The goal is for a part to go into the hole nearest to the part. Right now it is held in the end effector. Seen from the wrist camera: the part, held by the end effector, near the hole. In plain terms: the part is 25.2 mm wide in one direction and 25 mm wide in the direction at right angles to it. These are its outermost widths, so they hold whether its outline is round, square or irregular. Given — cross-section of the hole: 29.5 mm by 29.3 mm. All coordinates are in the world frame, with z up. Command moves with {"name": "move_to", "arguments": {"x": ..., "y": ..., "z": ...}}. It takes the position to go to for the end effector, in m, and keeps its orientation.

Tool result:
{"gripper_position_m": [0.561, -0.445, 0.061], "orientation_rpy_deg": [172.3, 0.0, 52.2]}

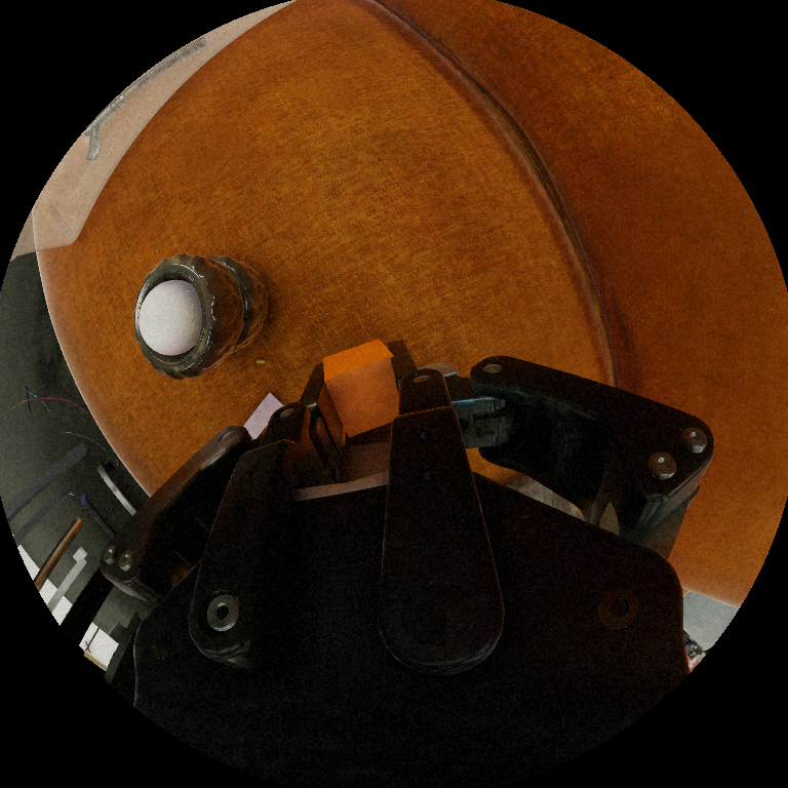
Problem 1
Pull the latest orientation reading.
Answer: [172.3, 0.0, 52.2]
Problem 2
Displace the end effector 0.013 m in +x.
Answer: {"name": "move_to", "arguments": {"x": 0.574, "y": -0.445, "z": 0.061}}
